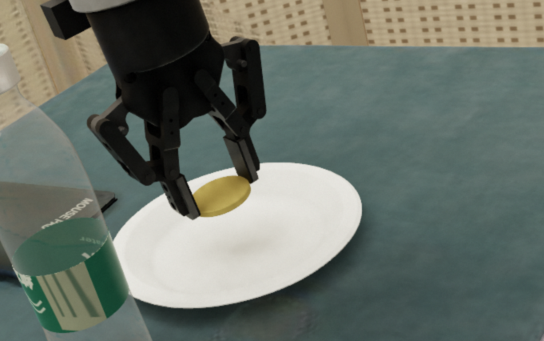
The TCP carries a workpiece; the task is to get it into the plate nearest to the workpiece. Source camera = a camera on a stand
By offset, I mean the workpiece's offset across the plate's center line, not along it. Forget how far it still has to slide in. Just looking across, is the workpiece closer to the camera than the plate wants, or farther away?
closer
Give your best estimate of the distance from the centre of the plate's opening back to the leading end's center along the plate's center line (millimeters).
28.3
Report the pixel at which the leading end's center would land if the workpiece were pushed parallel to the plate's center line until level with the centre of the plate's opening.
(230, 230)
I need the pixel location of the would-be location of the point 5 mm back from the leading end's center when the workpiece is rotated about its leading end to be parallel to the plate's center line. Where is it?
(219, 193)
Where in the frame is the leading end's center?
(221, 199)
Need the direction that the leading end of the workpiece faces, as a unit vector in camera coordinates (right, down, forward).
[0.33, 0.83, 0.46]
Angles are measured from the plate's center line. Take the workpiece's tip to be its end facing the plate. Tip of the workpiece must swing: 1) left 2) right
1
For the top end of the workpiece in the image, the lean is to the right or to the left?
left
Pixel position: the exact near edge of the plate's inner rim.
(249, 284)
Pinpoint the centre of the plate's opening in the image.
(232, 224)
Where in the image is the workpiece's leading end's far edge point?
(217, 185)
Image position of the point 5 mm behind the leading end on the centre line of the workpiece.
(219, 193)
